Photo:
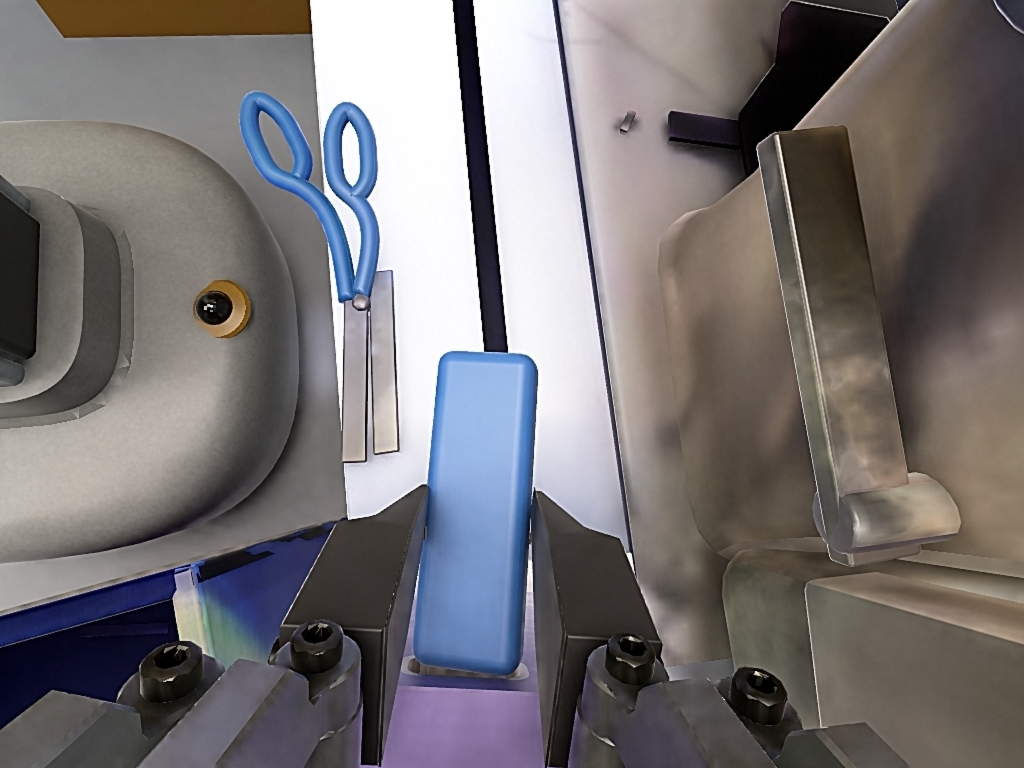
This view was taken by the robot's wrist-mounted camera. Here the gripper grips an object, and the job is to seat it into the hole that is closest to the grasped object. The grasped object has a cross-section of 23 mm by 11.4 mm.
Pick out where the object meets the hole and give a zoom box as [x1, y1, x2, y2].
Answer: [150, 188, 730, 768]
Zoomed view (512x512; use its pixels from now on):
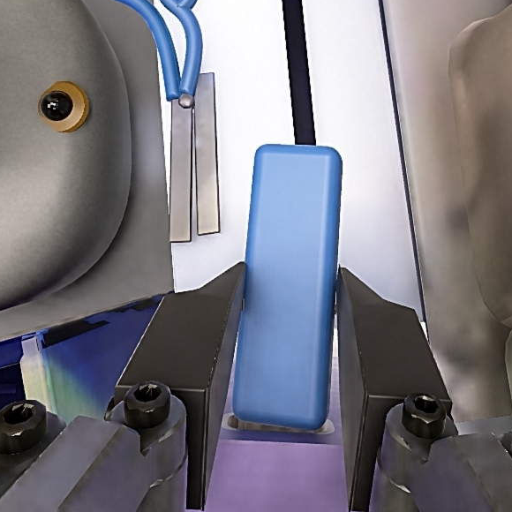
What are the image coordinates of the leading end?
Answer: [280, 424]
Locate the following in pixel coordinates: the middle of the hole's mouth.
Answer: [277, 422]
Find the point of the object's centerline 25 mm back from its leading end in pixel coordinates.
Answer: [288, 315]
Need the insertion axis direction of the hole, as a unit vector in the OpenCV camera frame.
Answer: [-0.08, 0.98, -0.18]
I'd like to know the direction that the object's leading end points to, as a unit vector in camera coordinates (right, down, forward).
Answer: [-0.07, 0.98, -0.20]
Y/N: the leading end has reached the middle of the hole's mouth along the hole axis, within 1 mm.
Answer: yes
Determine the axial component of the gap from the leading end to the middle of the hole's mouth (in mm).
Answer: 0
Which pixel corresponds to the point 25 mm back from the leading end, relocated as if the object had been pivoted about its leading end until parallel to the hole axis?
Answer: [289, 315]
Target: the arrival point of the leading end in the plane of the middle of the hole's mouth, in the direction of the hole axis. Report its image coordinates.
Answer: [280, 425]
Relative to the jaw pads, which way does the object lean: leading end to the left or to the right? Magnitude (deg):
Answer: 0°
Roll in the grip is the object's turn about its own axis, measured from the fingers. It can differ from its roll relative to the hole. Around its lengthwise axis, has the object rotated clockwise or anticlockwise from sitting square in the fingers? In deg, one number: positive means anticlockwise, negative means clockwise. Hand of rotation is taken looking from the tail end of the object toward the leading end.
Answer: -13
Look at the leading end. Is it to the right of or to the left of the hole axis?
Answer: right
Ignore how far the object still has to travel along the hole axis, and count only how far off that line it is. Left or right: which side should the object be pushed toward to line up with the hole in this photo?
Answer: left
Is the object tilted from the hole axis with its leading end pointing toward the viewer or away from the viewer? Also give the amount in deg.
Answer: 1° toward
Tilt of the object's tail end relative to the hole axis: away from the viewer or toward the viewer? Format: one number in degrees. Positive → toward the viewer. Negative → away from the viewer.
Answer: -1
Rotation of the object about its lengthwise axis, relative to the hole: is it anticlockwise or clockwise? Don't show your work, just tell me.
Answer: clockwise
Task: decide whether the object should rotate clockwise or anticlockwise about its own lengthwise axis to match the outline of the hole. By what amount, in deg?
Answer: 14° anticlockwise
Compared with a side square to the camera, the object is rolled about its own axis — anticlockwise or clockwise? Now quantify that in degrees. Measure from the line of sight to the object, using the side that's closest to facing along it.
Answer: 12° clockwise
